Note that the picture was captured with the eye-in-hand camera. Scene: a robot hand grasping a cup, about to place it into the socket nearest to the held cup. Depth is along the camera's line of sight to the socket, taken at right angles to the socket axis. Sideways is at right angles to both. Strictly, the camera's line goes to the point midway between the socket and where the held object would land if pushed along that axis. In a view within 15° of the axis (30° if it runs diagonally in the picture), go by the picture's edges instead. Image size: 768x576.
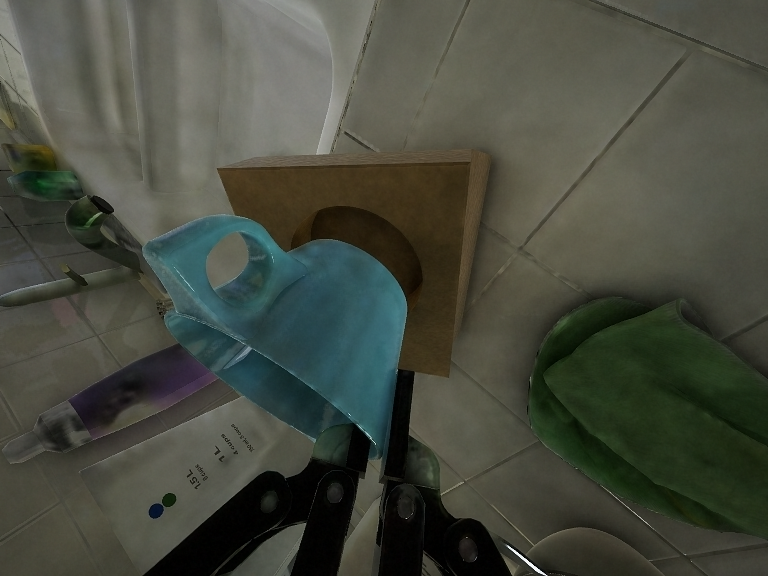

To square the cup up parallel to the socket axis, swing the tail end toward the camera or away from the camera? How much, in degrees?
14 degrees toward

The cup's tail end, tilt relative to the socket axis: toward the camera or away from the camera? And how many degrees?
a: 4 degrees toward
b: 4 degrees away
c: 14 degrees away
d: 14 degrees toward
c

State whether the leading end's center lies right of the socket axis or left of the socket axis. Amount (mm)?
3 mm right

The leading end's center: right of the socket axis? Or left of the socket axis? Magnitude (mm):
3 mm right

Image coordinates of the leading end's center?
(351, 289)

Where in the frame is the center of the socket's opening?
(353, 275)

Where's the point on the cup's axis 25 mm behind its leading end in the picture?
(325, 323)

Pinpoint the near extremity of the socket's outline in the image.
(387, 220)

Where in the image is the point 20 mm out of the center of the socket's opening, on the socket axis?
(340, 295)

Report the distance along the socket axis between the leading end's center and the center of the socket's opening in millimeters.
12 mm

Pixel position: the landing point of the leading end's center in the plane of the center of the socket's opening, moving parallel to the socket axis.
(358, 277)

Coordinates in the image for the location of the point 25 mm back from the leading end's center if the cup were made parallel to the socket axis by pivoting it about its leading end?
(332, 319)
